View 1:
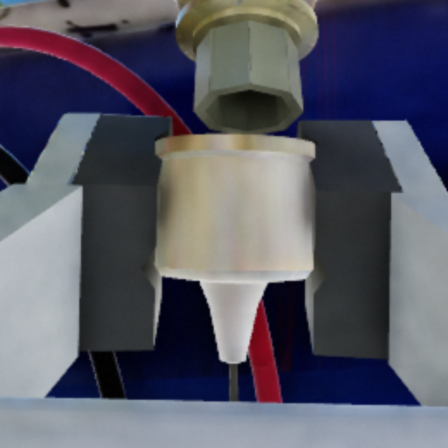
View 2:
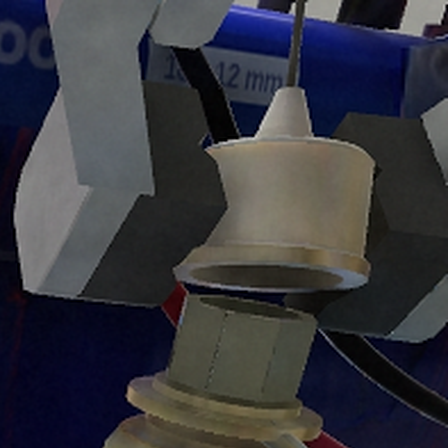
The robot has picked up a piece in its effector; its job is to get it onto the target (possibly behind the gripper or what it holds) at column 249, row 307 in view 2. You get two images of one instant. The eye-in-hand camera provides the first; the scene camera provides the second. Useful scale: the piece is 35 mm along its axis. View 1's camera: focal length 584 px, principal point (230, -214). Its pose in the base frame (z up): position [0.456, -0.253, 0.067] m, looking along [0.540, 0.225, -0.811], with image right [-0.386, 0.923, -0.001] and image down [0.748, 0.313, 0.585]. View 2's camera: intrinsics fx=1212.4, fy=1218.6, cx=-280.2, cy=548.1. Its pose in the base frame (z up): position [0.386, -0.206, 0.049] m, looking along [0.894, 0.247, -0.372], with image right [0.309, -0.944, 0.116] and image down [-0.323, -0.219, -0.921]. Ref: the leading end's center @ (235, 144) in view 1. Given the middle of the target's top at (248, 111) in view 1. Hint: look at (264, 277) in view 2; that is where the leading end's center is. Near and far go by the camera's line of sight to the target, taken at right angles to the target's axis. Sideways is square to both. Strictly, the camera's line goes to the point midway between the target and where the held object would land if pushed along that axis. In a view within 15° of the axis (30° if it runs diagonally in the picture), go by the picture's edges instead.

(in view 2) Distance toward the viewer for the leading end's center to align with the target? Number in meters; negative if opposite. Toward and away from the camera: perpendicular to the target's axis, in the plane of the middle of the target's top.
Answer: 0.003
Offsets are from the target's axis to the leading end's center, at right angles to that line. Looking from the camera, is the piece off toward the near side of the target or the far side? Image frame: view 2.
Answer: Far side
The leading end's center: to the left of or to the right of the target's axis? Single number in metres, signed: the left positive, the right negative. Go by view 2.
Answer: -0.001
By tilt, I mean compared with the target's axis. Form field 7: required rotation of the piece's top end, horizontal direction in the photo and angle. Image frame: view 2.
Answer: Right, 7°
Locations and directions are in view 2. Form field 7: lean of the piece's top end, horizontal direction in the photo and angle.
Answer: Left, 7°
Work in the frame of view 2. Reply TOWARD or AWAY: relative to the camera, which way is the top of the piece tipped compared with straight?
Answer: AWAY
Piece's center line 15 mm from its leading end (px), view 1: (233, 306)
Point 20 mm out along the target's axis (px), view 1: (253, 322)
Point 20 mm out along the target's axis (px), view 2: (306, 106)
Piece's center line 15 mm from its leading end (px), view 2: (284, 132)
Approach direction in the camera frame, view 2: [-0.12, 0.92, 0.37]
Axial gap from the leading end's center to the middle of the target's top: 0.003 m
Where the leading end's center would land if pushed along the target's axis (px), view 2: (256, 305)
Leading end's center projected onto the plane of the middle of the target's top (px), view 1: (234, 119)
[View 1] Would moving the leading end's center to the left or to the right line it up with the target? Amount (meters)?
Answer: 0.002 m right
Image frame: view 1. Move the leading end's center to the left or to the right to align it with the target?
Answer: Right
